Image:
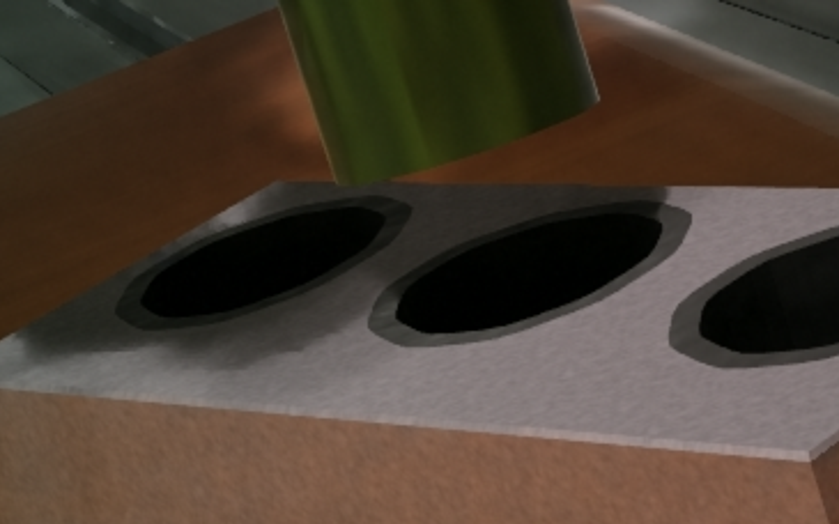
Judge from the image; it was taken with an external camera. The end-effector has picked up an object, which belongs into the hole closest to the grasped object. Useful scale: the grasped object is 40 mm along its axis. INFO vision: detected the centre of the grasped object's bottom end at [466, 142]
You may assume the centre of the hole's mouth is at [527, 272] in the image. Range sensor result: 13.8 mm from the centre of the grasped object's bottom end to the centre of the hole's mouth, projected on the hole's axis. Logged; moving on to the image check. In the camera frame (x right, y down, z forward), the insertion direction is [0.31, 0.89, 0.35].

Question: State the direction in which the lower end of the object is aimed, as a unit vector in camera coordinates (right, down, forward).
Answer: [0.30, 0.94, 0.18]
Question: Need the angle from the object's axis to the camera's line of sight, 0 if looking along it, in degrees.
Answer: 84
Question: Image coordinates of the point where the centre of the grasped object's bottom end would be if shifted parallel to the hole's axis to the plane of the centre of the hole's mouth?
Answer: [508, 269]
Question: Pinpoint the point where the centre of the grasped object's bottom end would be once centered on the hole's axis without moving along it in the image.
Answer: [484, 144]
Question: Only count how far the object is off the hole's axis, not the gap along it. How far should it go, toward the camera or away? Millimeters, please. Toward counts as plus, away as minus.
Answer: +2.8 mm
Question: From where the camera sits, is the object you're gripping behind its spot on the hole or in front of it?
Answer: Behind
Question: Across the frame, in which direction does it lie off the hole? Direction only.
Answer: left
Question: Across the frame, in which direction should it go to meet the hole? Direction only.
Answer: right
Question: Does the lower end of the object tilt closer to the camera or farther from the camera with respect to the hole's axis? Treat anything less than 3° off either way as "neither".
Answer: closer
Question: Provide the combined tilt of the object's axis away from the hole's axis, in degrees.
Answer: 10
